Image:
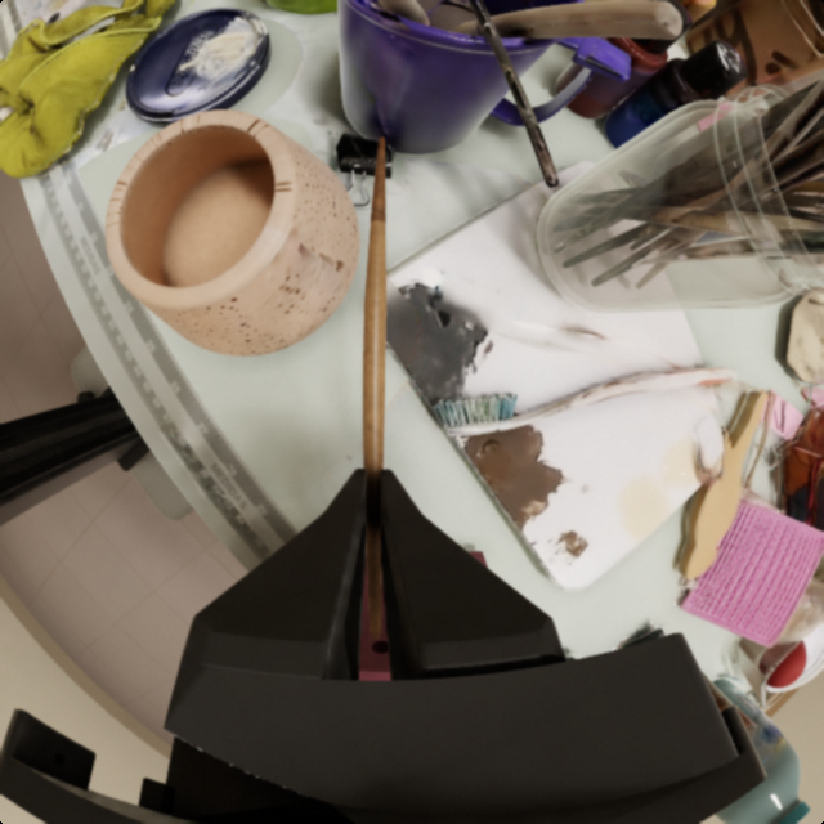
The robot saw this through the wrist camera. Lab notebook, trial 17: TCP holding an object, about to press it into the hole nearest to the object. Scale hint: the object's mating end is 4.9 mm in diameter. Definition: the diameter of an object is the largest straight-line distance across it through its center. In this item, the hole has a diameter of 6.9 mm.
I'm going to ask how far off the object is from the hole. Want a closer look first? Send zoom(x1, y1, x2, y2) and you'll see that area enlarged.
zoom(290, 570, 420, 700)
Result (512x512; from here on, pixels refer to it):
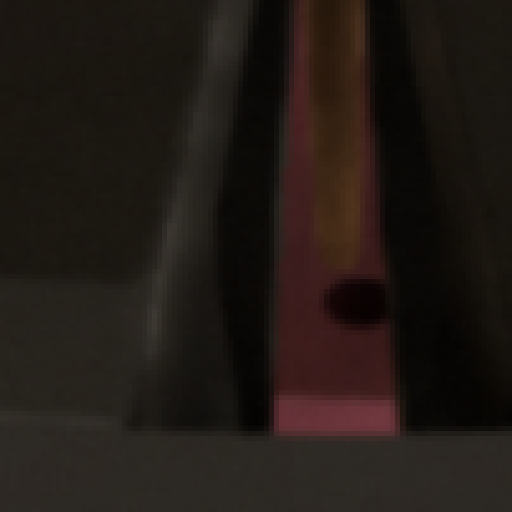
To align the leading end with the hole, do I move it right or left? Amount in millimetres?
right, 2 mm
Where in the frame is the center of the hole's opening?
(361, 302)
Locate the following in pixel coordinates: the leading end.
(339, 262)
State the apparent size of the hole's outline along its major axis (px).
77 px
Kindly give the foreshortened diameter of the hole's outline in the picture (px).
49 px
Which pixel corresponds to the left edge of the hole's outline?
(322, 303)
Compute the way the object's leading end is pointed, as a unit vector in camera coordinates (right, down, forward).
[-0.02, 0.99, 0.13]
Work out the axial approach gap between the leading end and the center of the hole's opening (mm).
5 mm
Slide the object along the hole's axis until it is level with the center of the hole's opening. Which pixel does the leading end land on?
(341, 301)
